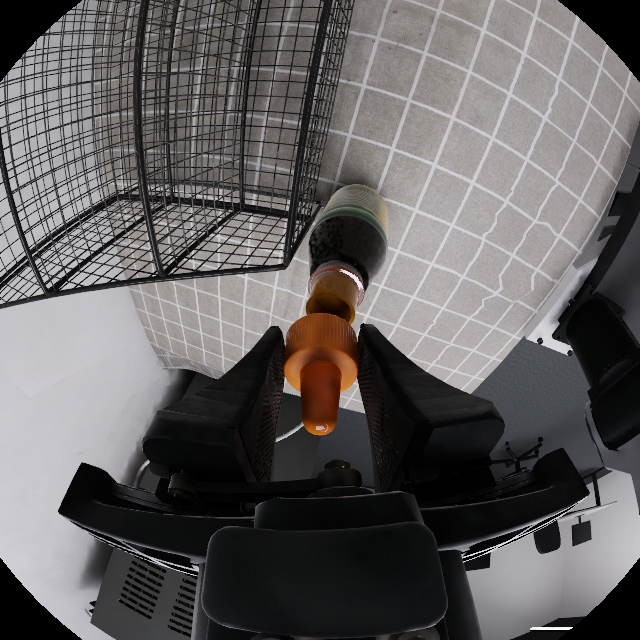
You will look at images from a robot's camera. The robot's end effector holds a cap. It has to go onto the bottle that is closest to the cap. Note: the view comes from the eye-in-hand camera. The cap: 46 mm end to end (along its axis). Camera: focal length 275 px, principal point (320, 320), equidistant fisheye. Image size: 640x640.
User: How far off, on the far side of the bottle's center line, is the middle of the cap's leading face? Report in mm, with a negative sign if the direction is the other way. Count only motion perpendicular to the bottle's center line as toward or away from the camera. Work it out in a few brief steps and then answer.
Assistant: Leading end at (321, 342), bottle at (329, 312)
Gap along the axis ≈ 20.1 mm
Pushed straight on, it lands at (329, 312)
Its miss has a component of 0.4 px away from the camera
Scale that way ≈ 1.5 px/mm
Offset = 0.4 / 1.5 = 0.3 mm
So: +0.3
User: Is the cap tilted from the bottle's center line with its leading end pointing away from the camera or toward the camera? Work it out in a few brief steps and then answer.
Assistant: Leading end at (321, 342)
30 mm back along its center line: (319, 394)
If it were straight, that would be at (305, 399)
The difference has a component of 6.5 px toward the camera
At about 1.34 px/mm, that's 6.5 / 1.34 = 4.9 mm
Its rear end leans asin(4.9 / 30) = 9° that way, so its leading end points away from the camera
So: away
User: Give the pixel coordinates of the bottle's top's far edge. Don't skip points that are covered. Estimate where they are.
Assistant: (325, 329)
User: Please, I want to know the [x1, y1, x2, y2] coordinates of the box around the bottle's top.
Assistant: [305, 292, 354, 330]
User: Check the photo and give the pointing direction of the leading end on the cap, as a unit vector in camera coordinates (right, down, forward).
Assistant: [0.02, -0.58, 0.82]
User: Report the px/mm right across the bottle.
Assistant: 2.0
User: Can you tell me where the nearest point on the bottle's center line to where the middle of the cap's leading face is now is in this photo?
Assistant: (321, 341)
